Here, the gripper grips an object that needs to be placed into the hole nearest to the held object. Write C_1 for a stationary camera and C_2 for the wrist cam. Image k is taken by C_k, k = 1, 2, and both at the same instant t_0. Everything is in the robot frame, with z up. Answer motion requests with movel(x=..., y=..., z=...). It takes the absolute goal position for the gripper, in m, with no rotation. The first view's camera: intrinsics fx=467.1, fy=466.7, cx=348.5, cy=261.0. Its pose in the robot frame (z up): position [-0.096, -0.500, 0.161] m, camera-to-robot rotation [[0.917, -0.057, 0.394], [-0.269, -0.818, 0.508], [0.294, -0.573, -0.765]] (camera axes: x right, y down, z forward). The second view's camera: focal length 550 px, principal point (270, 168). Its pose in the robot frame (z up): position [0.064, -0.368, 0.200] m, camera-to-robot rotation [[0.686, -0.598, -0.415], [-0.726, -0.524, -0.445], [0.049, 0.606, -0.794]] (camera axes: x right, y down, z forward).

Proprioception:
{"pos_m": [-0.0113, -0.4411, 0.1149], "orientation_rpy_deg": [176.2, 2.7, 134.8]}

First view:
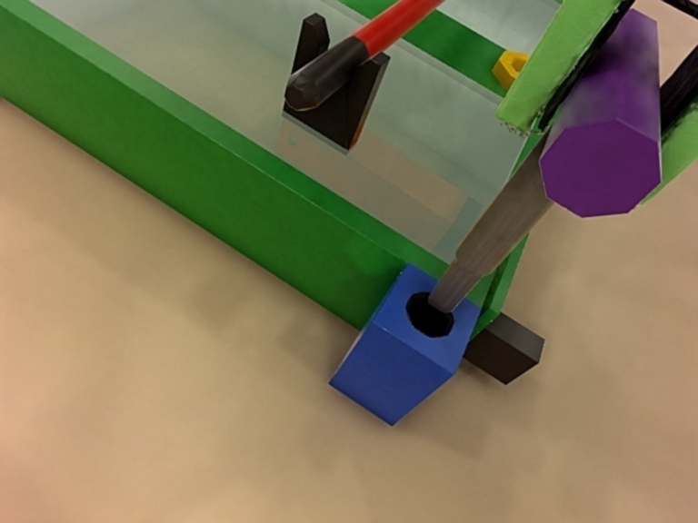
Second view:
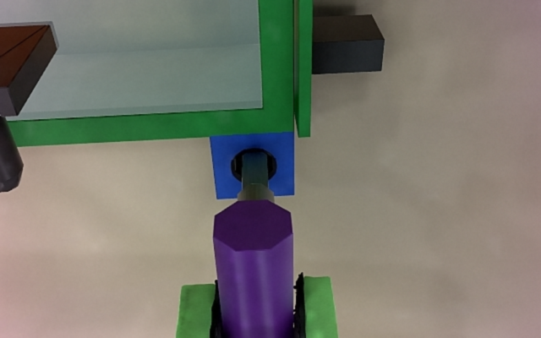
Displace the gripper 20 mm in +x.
movel(x=0.0087, y=-0.4411, z=0.1149)

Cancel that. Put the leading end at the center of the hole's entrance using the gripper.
movel(x=-0.0148, y=-0.4439, z=0.1131)
